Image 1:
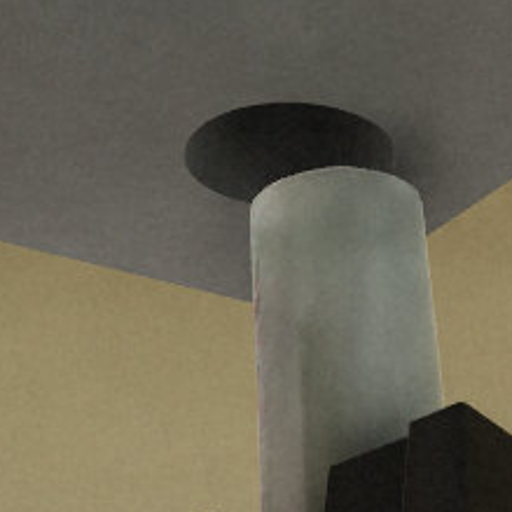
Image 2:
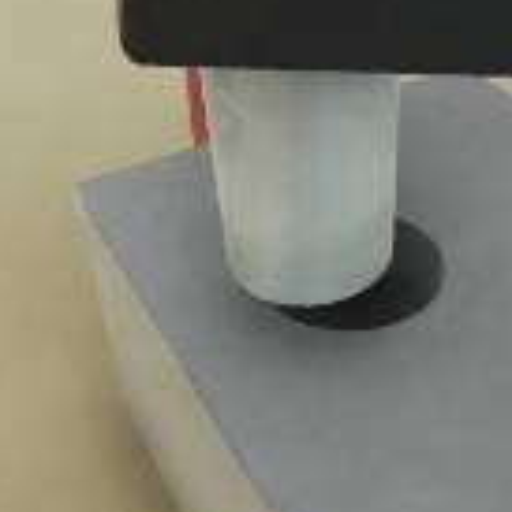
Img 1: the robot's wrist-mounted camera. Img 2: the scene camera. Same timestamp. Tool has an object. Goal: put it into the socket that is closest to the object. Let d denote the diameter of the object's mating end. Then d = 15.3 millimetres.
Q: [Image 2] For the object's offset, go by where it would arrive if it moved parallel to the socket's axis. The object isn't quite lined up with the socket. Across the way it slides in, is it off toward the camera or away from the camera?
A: toward
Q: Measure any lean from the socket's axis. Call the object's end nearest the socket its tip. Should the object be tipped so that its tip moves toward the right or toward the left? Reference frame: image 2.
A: Its tip should move toward the left.
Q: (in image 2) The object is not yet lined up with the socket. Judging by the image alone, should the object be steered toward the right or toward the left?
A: Toward the right
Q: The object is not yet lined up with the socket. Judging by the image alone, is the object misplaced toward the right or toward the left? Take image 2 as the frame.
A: Toward the left
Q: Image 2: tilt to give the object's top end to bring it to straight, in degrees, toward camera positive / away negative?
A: -2.9°
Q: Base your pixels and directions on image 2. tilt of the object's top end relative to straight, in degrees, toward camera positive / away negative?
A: +2.9°
